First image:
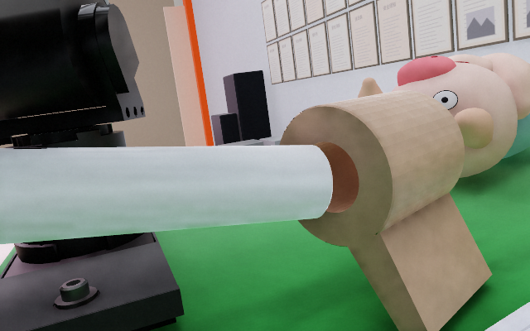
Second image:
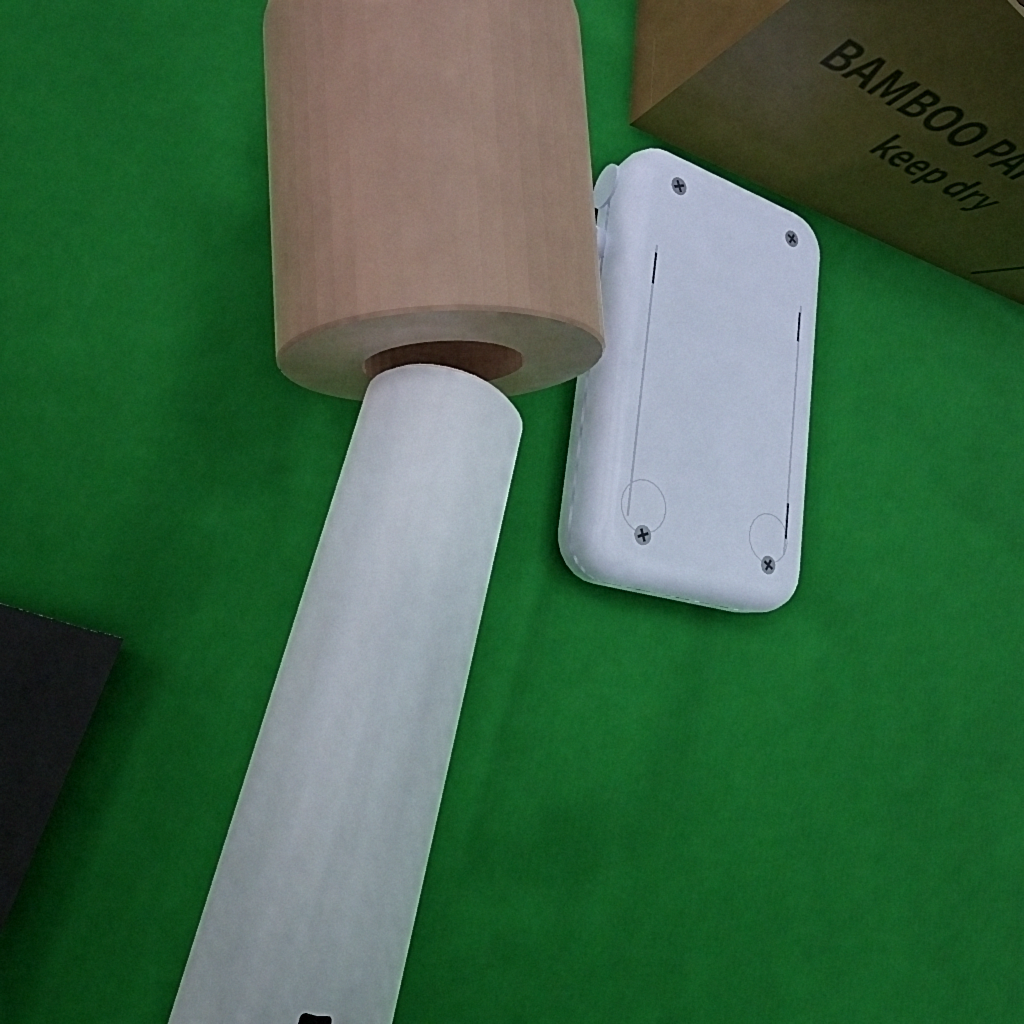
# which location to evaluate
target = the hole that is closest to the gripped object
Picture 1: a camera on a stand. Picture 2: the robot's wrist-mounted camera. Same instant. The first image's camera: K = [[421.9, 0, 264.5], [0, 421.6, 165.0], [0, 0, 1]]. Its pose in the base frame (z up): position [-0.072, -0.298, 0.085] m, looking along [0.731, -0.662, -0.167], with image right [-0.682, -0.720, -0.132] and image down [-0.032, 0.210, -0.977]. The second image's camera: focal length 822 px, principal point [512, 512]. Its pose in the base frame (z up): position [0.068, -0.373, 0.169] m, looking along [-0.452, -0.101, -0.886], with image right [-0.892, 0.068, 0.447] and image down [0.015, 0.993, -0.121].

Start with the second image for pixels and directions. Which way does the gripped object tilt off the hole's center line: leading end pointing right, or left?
right

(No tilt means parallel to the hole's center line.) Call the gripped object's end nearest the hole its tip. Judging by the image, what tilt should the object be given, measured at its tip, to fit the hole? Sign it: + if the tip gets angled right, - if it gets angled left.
-16.1°
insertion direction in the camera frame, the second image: [-0.07, -0.99, 0.10]
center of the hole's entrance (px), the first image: [328, 177]
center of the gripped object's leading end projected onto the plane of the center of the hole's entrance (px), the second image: [444, 365]
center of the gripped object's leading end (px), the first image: [316, 181]
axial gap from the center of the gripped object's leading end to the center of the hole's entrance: 6.2 mm
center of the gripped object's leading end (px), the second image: [447, 404]
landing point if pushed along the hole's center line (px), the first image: [328, 177]

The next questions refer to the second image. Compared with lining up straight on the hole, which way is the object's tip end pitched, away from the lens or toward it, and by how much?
Away from the lens, 17.4°

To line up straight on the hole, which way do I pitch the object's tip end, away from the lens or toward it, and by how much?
Toward the lens, 17.4°
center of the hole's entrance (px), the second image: [444, 365]
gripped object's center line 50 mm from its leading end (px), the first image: [164, 188]
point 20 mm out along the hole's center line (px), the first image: [288, 192]
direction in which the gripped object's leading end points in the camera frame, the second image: [0.20, -0.90, 0.40]
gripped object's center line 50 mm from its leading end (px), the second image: [359, 729]
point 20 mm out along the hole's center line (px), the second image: [451, 493]
